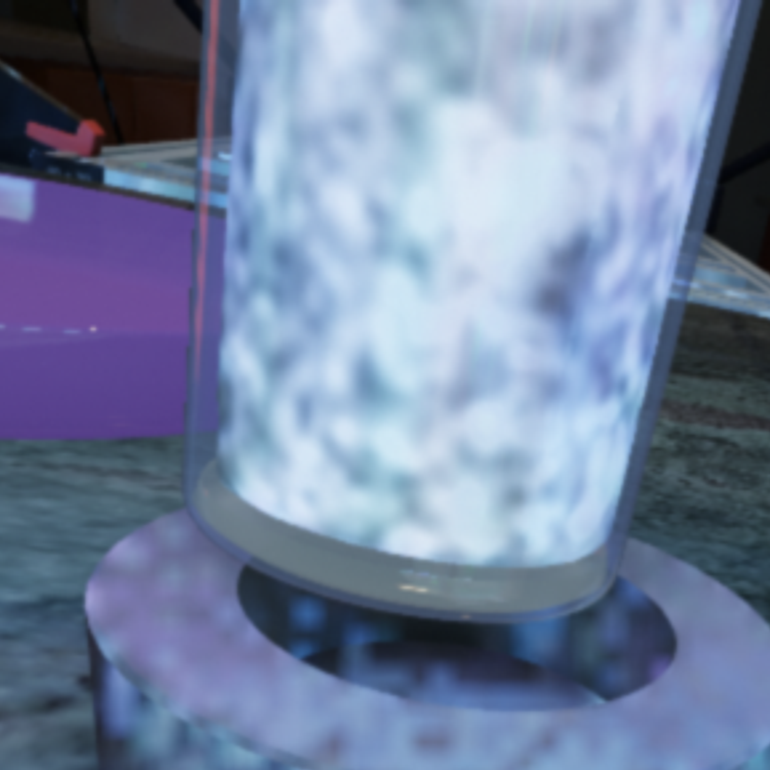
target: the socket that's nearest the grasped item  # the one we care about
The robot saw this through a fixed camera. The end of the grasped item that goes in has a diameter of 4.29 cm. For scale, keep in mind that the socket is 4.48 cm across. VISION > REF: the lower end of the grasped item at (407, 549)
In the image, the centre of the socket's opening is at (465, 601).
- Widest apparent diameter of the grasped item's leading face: 424 px
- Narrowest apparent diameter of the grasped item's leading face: 126 px
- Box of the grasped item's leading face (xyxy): [188, 484, 605, 631]
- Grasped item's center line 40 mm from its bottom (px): (476, 94)
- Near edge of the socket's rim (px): (460, 707)
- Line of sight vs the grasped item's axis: 73°
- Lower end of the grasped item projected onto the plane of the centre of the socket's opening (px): (403, 586)
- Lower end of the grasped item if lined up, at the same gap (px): (470, 564)

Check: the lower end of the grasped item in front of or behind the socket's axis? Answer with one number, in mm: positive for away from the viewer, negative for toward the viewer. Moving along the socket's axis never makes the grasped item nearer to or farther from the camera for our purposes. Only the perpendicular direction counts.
1.7

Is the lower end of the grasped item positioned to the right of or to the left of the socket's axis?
Left

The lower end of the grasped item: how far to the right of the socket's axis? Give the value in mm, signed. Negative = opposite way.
-6.5

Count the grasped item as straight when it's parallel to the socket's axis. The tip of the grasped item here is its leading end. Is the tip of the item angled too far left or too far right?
Too far left

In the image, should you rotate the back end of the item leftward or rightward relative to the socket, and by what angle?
Leftward, 3°

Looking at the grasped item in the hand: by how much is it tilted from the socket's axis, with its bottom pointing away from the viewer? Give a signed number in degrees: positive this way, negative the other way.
-4

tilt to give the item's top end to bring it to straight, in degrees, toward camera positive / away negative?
+4°
